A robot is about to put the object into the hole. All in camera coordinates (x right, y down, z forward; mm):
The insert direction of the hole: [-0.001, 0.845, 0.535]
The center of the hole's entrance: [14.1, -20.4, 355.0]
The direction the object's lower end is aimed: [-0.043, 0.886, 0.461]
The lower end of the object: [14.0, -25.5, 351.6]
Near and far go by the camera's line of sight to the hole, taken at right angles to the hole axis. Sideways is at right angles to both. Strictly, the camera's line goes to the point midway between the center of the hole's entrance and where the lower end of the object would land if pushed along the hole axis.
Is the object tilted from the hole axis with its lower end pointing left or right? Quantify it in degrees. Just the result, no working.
Left, 2.2°
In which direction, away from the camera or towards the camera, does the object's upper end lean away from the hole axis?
Away
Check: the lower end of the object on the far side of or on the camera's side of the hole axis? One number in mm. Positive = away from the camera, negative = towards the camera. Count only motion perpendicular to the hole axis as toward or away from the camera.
-0.1
